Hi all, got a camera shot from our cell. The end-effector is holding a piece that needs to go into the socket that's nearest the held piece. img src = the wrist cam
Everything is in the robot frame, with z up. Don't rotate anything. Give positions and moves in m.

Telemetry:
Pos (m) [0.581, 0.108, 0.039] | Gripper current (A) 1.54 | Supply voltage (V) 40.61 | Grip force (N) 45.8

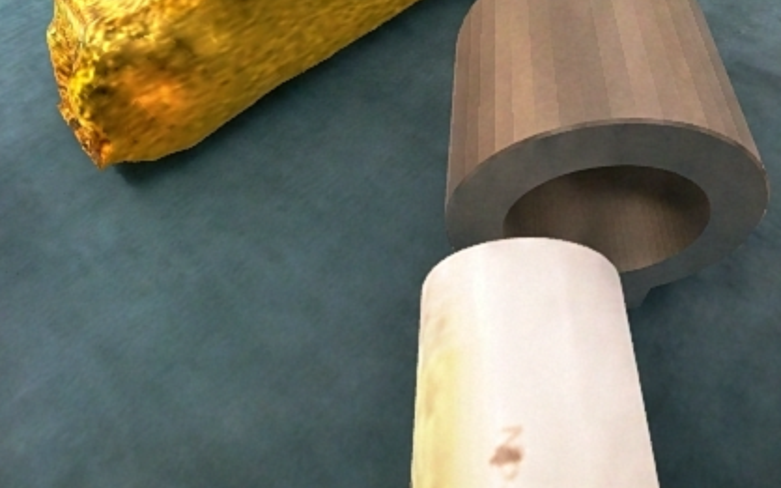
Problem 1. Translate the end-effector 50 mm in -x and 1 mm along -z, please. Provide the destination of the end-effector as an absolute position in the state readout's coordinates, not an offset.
[0.531, 0.108, 0.038]

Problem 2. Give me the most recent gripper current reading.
1.54 A
